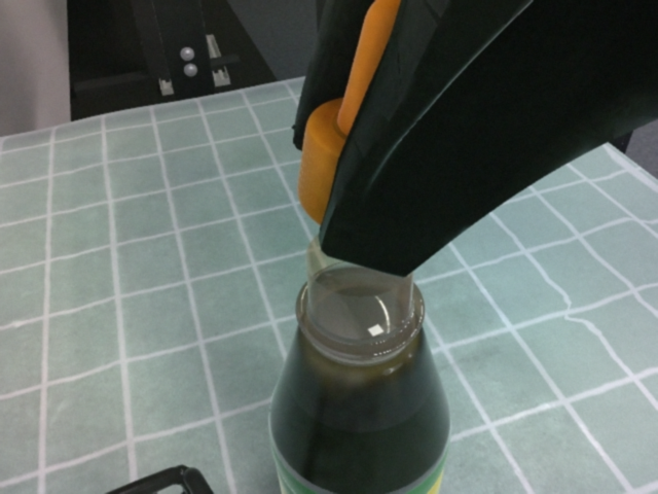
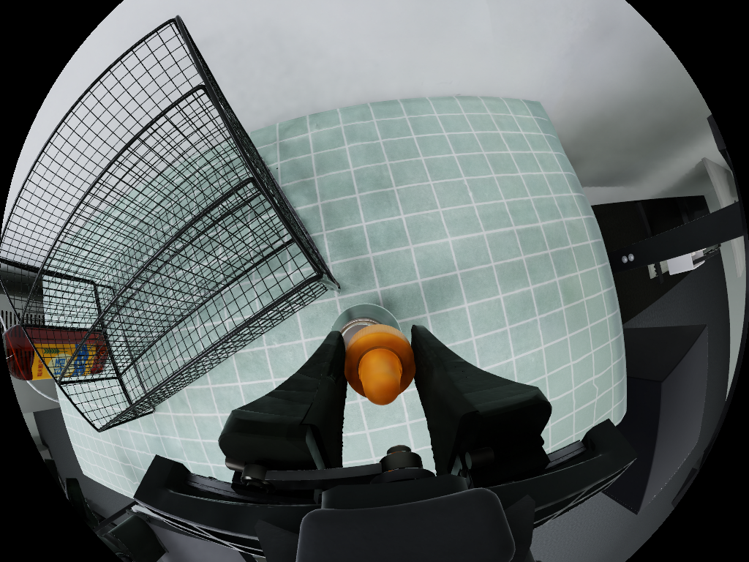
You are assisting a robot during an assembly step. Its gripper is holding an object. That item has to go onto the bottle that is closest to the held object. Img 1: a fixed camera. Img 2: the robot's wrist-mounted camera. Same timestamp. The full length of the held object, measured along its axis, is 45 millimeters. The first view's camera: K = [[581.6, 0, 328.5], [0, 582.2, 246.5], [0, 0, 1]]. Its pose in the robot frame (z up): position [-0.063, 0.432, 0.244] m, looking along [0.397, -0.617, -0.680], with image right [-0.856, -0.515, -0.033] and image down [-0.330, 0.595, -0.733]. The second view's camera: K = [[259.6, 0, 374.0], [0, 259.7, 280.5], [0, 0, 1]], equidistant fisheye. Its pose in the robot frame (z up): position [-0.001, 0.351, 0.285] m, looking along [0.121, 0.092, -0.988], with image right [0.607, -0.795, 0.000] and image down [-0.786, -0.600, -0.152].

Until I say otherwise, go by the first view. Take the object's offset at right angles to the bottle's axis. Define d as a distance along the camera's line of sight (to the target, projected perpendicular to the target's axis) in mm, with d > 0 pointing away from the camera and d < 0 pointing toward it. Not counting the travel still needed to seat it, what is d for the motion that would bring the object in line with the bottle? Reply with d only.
-9.0

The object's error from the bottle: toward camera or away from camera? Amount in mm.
Away from camera, 9.0 mm.

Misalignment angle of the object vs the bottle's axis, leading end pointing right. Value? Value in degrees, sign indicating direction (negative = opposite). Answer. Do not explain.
-7

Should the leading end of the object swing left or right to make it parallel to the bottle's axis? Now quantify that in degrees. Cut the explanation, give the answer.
right, 7 degrees

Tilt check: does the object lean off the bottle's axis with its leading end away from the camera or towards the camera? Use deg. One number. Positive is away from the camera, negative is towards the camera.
-2

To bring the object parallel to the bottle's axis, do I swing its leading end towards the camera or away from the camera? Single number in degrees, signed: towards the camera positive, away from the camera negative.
-2
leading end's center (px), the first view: [365, 197]
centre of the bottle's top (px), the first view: [359, 296]
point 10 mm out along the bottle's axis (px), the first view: [360, 267]
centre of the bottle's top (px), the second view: [362, 346]
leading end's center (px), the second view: [379, 356]
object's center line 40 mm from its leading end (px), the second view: [381, 388]
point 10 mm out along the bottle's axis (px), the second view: [362, 348]
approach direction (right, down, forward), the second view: [0.00, 0.15, 0.99]
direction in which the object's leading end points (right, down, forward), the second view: [-0.01, 0.02, 1.00]
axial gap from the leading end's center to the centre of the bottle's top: 0.0238 m
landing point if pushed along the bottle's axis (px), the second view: [378, 350]
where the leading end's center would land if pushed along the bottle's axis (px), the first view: [364, 270]
